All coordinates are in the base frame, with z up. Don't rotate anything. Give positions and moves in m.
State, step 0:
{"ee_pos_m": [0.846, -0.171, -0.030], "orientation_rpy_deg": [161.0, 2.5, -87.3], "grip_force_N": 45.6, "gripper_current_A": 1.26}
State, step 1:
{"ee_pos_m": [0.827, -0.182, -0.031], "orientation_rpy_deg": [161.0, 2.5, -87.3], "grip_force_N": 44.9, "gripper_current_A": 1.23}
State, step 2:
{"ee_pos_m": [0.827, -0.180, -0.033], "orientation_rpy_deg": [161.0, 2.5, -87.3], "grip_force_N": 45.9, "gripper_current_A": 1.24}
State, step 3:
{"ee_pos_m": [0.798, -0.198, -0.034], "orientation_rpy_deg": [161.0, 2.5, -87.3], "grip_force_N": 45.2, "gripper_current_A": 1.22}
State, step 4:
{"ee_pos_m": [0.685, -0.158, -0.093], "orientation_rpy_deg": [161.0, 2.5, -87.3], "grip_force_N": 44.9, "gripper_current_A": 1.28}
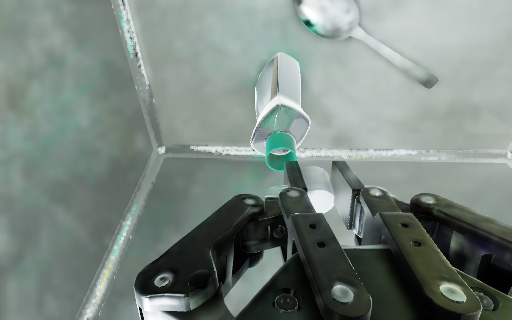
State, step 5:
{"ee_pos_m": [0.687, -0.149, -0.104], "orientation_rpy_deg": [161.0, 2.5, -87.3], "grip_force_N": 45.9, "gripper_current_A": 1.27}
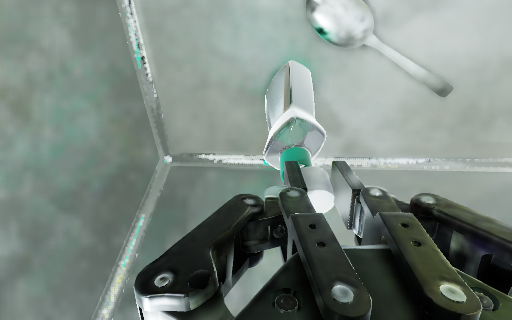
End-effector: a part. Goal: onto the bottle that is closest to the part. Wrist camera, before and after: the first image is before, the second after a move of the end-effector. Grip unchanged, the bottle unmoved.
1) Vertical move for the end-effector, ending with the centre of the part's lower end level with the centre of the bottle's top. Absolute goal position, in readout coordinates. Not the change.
[0.687, -0.149, -0.110]

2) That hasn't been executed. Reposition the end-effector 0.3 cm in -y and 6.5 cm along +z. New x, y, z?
[0.687, -0.152, -0.039]
